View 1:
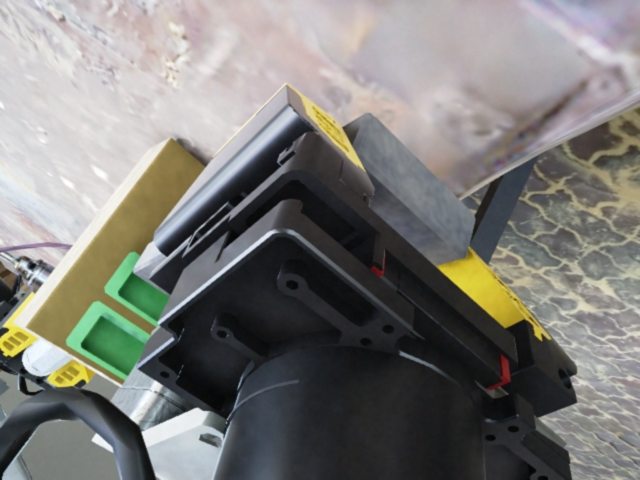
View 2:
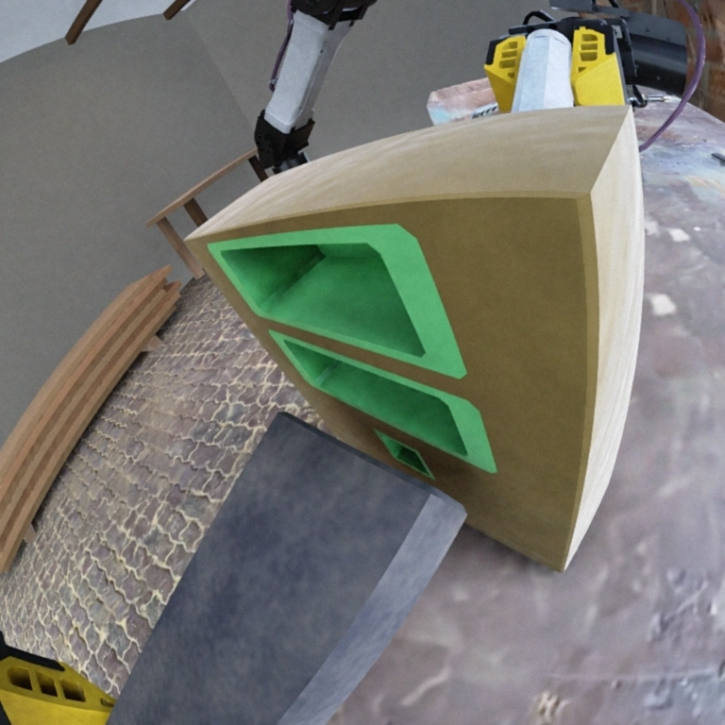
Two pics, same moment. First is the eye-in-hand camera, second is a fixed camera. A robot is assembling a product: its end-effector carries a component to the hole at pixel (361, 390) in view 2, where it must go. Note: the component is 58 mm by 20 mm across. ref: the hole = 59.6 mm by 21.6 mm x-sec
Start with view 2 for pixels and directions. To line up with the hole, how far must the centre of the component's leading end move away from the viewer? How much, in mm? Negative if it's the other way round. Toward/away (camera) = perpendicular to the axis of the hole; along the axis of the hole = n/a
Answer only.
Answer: -4.9
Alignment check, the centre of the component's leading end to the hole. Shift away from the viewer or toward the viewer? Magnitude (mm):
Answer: Toward, 4.9 mm
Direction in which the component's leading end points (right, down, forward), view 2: [0.50, -0.83, 0.26]
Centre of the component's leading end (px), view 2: (363, 454)
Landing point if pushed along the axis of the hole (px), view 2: (390, 421)
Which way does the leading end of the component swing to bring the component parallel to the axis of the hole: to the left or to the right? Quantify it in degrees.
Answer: Right, 10°
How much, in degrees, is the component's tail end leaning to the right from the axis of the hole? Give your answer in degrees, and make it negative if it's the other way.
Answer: 10
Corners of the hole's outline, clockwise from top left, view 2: (280, 338), (446, 400), (470, 458), (316, 384)
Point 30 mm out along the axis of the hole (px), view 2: (281, 481)
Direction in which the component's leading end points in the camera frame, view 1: [-0.62, 0.25, 0.74]
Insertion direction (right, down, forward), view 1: [-0.58, 0.06, 0.81]
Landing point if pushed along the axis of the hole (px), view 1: (175, 286)
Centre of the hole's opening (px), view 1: (170, 307)
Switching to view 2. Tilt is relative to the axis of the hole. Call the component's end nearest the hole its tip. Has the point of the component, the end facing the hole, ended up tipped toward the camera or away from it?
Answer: Toward the camera
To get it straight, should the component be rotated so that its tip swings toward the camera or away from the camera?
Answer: Away from the camera
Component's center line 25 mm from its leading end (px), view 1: (204, 277)
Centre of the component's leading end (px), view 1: (183, 286)
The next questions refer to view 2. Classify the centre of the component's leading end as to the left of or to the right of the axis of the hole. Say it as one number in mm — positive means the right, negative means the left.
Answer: 10.8
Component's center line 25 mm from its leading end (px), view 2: (314, 537)
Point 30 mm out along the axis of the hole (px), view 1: (192, 309)
